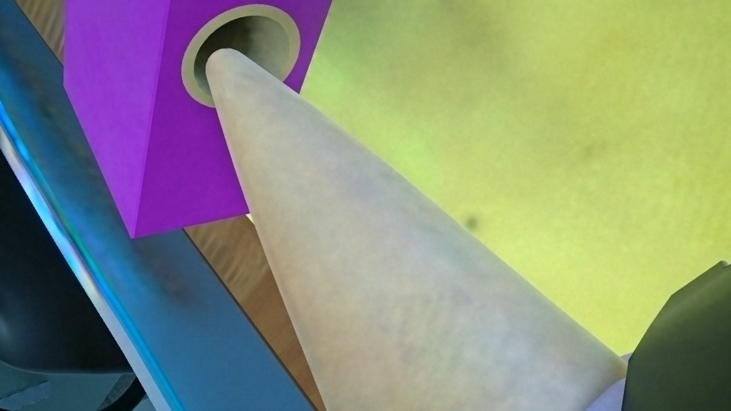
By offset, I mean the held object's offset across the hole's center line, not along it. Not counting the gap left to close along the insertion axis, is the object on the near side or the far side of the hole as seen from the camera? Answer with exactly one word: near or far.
near
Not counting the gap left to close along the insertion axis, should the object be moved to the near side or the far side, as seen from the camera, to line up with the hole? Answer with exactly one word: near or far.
far
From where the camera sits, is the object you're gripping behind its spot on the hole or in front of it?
In front
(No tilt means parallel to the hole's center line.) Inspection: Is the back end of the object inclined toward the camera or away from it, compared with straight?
The back end is inclined 7.4° away from the camera.
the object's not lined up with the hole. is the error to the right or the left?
to the left
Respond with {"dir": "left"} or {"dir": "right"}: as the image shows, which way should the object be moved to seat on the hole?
{"dir": "right"}
